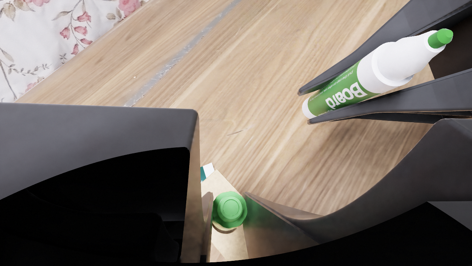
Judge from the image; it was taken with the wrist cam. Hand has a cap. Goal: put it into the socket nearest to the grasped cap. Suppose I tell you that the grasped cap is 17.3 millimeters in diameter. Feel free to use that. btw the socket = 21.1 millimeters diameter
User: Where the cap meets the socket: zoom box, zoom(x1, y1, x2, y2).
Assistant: zoom(170, 166, 270, 266)
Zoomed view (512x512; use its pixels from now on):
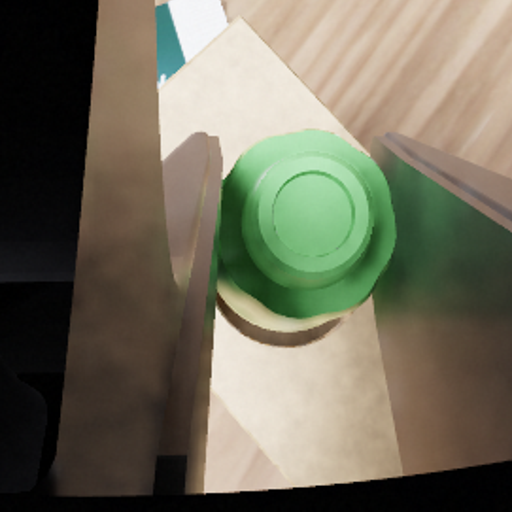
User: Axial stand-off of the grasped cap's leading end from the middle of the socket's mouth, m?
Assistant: Unclear from nearly end-on: probably 0.017 to 0.035 m. A side view would settle it.
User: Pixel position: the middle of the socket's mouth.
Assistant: (287,258)
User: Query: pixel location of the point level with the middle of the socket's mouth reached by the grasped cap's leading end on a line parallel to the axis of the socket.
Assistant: (285,258)
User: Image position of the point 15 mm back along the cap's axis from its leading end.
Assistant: (301,228)
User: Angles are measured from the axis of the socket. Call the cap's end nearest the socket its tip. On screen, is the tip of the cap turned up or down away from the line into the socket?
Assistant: down
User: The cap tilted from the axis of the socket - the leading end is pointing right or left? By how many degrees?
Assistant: left, 4°
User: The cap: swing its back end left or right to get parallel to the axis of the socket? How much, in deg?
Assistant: left, 4°
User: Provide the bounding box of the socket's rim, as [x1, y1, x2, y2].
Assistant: [203, 172, 370, 347]
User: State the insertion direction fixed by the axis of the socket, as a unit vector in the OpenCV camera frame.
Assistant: [-0.05, 0.36, 0.93]
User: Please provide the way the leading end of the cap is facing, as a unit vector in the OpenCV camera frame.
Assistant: [-0.11, 0.39, 0.92]
